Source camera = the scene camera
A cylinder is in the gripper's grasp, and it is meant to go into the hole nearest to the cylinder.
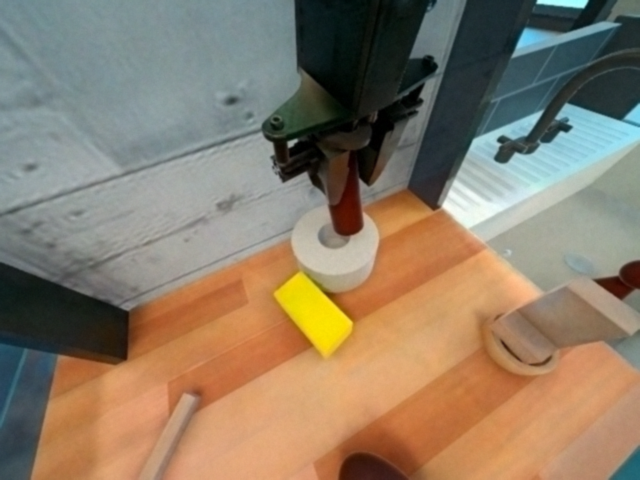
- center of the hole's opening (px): (334, 235)
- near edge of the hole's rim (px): (333, 248)
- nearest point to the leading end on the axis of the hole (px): (333, 230)
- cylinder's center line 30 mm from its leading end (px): (343, 196)
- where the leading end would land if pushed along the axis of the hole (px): (348, 230)
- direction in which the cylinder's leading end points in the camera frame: [0.22, 0.72, 0.65]
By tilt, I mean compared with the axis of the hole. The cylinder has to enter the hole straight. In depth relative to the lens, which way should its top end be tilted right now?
Toward the lens
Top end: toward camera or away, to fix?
toward
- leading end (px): (348, 225)
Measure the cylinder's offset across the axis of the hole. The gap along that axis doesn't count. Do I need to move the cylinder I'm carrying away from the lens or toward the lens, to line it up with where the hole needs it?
I need to move it toward the lens.
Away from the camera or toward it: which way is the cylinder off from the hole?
away
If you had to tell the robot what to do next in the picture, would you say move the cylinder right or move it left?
I'd say move it left.
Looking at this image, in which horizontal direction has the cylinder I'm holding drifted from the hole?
To the right.
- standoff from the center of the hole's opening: 6 mm
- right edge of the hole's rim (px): (350, 235)
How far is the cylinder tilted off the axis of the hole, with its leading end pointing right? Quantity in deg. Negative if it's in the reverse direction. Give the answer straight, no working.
9
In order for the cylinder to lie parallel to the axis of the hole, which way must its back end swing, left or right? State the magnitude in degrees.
right, 9 degrees
